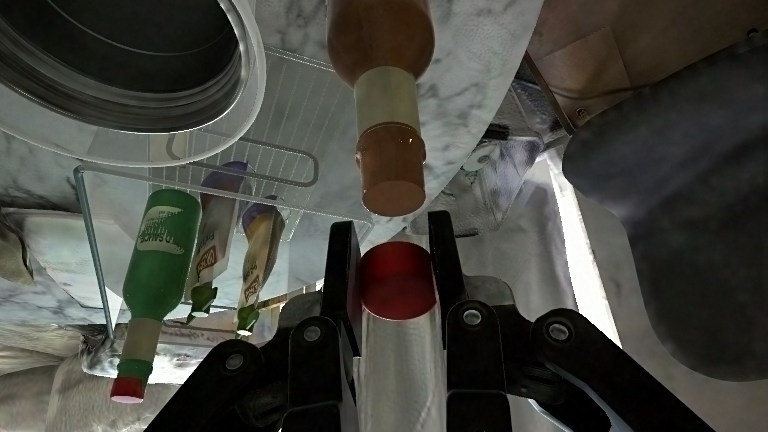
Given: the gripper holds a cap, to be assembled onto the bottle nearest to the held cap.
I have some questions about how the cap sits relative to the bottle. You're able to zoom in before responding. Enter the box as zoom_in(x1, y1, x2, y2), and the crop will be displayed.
zoom_in(280, 130, 500, 350)
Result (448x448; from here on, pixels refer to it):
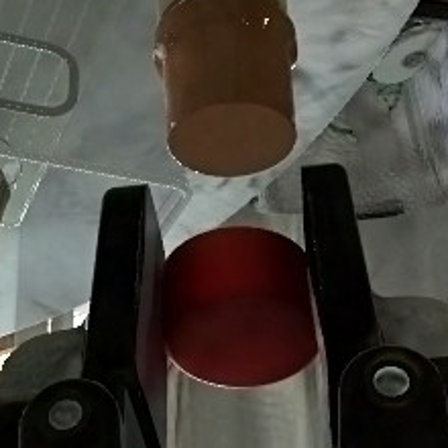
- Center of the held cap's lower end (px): (237, 279)
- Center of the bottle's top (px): (231, 142)
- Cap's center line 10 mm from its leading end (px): (238, 331)
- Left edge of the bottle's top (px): (165, 145)
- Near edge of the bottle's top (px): (229, 102)
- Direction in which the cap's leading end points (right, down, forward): [-0.01, -0.71, 0.70]
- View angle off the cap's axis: 51.3 degrees
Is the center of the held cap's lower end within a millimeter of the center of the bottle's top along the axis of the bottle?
No
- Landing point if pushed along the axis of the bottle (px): (230, 140)
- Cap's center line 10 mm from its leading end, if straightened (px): (240, 338)
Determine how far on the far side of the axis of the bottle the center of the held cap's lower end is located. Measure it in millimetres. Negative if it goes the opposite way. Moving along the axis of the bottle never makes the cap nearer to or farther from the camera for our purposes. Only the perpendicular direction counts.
-0.4
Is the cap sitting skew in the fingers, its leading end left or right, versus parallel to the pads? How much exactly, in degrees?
Right, 1.5 degrees
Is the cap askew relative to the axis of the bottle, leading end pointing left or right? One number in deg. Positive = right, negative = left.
0.9
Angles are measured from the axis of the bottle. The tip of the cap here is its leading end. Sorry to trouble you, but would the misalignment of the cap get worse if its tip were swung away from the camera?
Yes
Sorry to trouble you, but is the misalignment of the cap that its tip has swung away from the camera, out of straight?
Yes
